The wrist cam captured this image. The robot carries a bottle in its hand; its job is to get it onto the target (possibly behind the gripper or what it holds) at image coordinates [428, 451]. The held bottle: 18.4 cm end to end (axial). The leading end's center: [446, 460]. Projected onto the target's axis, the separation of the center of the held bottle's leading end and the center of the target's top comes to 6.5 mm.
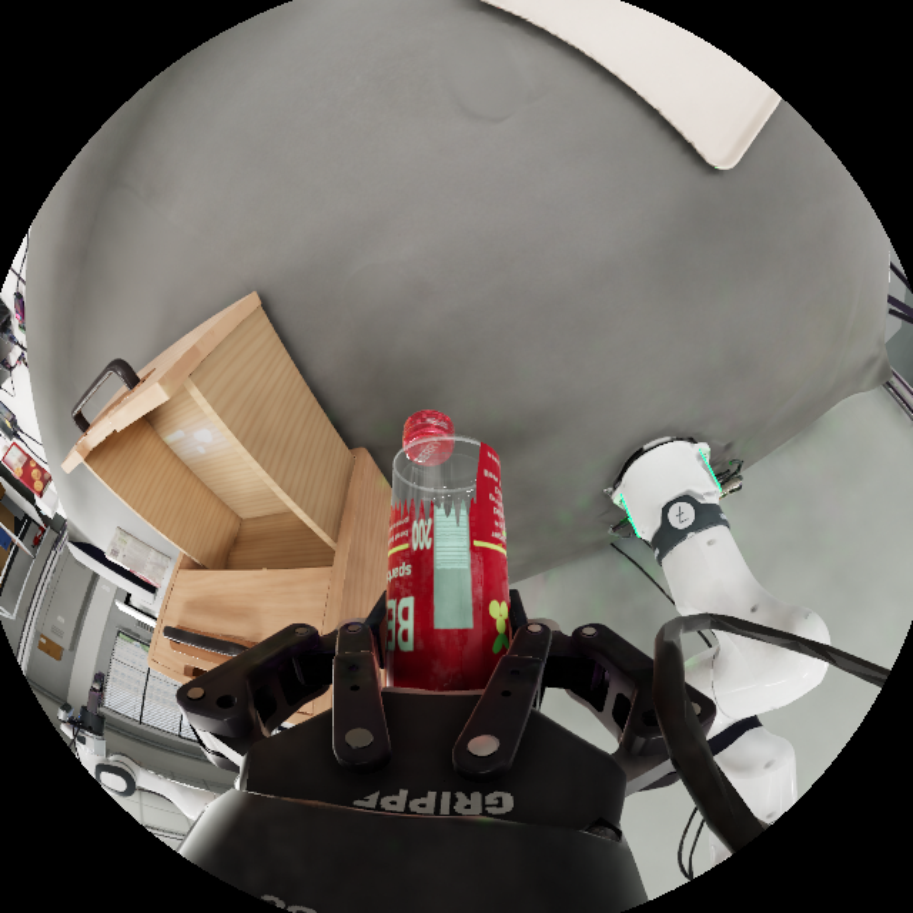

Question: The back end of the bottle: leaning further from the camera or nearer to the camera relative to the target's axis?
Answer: further

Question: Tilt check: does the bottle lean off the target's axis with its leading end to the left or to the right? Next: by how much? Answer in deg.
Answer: 0°
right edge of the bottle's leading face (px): [494, 461]
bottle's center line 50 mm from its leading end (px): [446, 555]
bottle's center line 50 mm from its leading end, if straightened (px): [446, 547]
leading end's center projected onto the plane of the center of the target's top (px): [446, 451]
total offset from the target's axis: 9 mm
